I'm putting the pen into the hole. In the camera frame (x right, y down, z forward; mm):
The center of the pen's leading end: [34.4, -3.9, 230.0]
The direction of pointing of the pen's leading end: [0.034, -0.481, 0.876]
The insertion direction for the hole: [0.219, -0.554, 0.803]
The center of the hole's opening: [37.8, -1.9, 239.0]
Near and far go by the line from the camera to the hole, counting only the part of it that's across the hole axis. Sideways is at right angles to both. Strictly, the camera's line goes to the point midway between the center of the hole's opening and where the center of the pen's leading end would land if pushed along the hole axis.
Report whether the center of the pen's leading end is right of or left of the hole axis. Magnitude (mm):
Left, 2.3 mm
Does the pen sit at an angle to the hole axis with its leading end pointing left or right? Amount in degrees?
Left, 10 degrees
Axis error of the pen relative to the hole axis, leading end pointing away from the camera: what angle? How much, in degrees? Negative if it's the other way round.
7
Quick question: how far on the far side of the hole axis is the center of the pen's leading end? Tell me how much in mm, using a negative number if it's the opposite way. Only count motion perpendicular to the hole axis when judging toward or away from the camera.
-6.6
